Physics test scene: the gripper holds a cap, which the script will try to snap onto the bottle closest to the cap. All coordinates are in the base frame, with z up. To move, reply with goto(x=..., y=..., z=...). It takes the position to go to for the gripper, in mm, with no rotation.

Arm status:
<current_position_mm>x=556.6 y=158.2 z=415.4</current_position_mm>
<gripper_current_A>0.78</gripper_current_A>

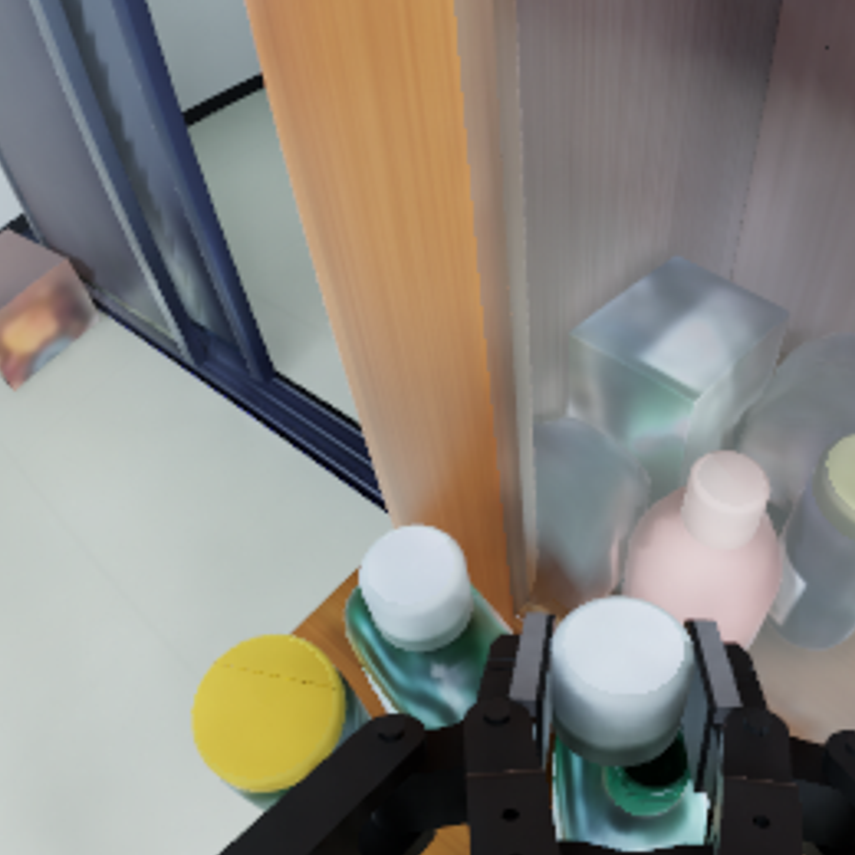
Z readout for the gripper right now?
415.4 mm
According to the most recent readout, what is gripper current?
0.78 A
